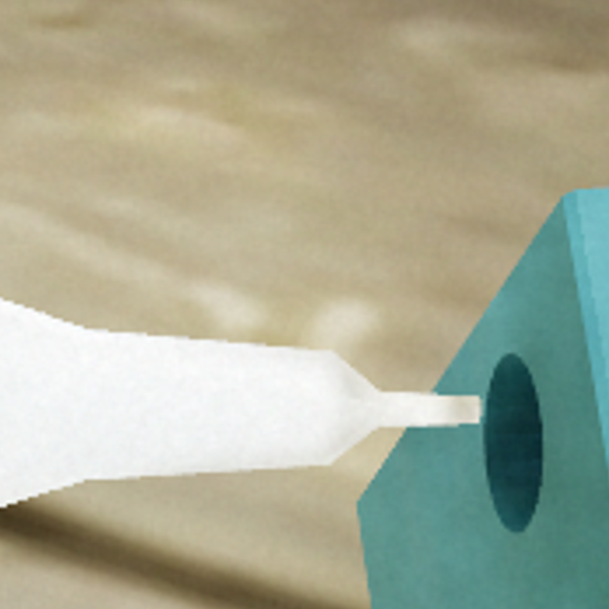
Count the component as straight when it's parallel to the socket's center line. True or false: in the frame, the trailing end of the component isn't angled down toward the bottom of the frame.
True
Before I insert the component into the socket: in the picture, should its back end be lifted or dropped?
Dropped
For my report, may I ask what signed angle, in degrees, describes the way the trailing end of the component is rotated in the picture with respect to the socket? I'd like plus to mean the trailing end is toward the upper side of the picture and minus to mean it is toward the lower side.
+4.5°
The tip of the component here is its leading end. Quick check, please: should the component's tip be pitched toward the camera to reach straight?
No
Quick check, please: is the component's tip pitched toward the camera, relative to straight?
Yes
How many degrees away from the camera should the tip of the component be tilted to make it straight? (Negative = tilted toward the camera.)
8.1°
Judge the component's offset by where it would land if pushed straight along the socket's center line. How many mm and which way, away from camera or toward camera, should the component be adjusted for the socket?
1.4 mm away from the camera.
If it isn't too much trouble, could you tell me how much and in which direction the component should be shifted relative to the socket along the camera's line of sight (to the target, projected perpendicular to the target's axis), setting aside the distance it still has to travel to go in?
1.4 mm away from the camera
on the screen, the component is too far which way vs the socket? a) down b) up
b
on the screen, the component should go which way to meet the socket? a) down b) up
a
